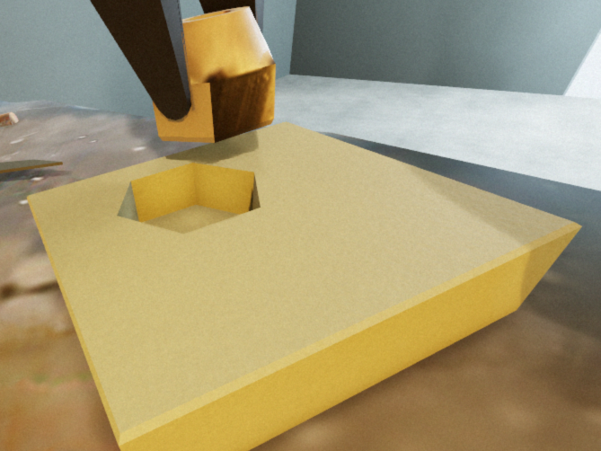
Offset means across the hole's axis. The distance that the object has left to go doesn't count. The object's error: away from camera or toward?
Away from the camera.
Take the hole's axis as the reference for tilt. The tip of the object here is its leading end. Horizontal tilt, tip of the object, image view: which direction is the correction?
Left
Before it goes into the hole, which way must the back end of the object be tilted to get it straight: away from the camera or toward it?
The back end must be tilted 2° toward the camera.
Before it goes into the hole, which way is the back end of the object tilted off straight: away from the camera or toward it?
The back end is tilted 2° away from the camera.
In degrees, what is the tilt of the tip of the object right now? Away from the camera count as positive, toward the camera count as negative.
-2°
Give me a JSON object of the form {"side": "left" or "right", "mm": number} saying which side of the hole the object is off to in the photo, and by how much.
{"side": "right", "mm": 6.8}
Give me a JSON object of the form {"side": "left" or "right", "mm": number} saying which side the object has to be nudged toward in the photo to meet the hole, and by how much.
{"side": "left", "mm": 6.8}
